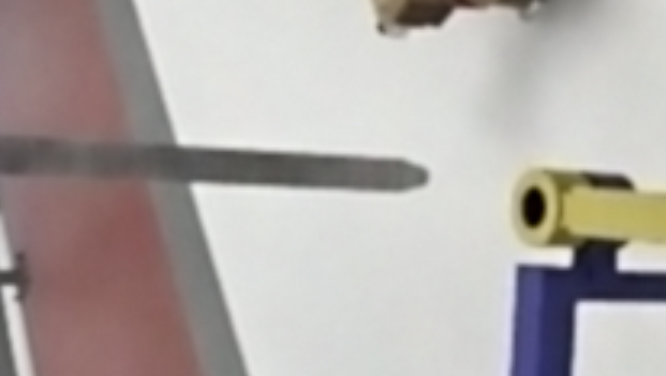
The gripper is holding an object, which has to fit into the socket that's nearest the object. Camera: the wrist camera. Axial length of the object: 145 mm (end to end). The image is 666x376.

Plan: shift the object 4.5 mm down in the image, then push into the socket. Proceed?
No. Swing the object's back end 4° away from the camera, pivoting on its leading end. Then make that move, and guide it straight in.
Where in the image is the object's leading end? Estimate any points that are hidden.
[423, 176]
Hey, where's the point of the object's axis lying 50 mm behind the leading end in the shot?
[159, 162]
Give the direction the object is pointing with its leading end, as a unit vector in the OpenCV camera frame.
[0.90, 0.05, 0.43]
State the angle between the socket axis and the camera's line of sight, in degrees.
54°
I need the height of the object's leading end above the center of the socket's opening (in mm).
22.5 mm
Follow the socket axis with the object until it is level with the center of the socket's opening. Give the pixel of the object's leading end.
[535, 182]
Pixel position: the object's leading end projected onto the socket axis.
[421, 203]
